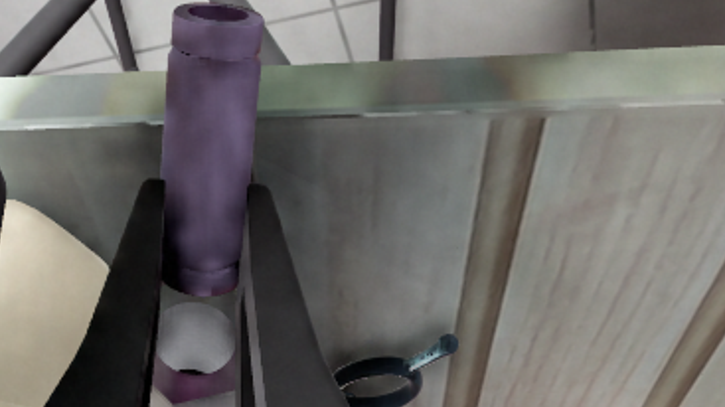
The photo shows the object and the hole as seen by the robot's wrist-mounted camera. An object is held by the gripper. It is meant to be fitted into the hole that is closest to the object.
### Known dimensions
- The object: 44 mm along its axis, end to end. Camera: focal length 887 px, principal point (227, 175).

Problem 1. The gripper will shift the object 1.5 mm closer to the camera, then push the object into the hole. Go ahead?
Not yet. Tilt the object's back end 25° closer to the camera, pivoting on its leading end. Then make that move, and push it straight in.
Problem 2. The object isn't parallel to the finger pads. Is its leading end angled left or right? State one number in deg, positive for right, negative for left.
0
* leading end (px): (199, 276)
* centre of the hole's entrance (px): (194, 336)
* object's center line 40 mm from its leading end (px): (216, 40)
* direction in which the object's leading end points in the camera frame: [-0.07, 0.90, 0.43]
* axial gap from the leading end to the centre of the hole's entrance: 17.4 mm
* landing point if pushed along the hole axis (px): (195, 328)
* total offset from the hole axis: 1.5 mm
